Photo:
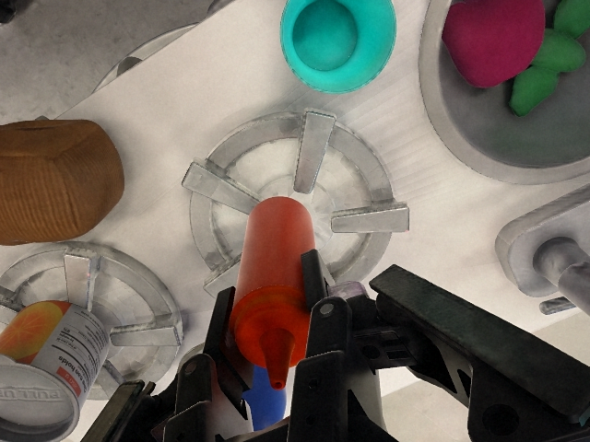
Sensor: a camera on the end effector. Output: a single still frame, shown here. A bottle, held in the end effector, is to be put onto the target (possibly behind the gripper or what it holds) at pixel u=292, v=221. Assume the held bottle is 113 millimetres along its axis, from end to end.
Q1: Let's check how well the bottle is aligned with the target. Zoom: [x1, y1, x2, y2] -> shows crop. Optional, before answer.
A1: [150, 90, 460, 400]
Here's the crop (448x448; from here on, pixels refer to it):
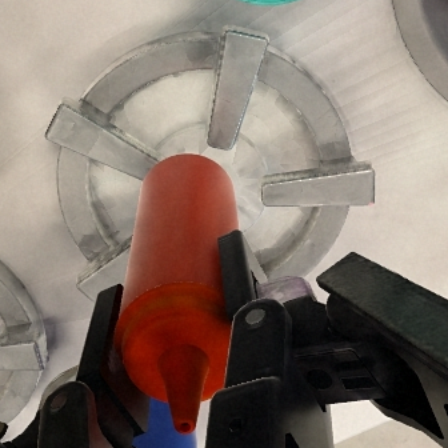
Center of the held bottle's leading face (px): [187, 196]
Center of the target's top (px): [205, 190]
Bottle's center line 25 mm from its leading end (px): [186, 228]
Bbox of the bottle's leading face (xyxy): [140, 152, 234, 237]
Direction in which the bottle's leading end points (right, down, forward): [-0.03, -0.42, 0.91]
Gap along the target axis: 34 mm
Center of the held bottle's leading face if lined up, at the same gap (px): [207, 225]
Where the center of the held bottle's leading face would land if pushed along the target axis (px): [188, 164]
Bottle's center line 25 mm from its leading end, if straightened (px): [186, 226]
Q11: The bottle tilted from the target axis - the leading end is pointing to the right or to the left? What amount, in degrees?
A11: 0°
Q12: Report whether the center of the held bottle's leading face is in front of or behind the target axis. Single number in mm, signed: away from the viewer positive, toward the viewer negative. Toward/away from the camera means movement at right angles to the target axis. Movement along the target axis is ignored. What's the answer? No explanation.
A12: -12
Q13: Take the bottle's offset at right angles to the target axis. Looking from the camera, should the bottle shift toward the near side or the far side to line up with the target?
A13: Far side
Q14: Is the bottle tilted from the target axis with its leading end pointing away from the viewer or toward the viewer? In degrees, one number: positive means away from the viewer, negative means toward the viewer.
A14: -2
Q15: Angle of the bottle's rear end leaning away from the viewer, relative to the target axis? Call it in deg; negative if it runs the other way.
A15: 2
